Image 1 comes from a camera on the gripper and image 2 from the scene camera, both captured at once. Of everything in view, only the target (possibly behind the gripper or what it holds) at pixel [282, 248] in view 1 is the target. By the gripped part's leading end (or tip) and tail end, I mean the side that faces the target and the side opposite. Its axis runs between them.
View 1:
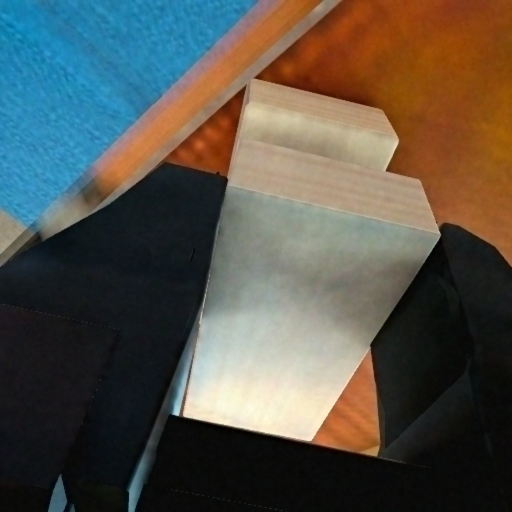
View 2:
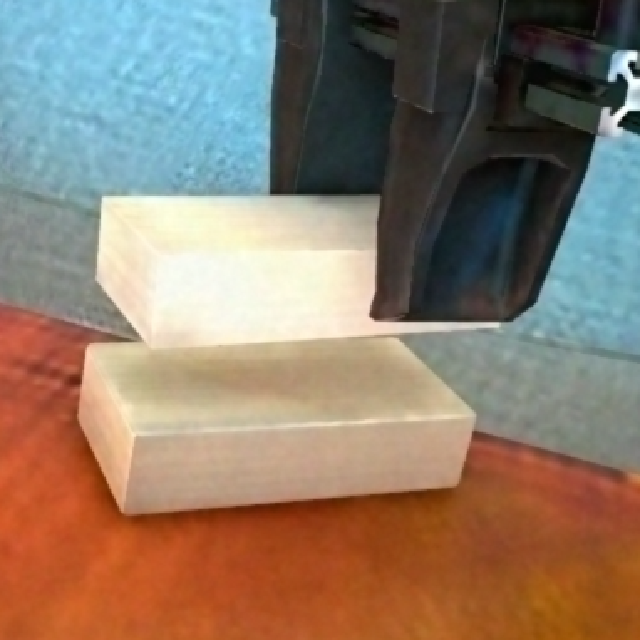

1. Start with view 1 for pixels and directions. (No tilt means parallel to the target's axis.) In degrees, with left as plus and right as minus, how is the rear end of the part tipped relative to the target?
+4°
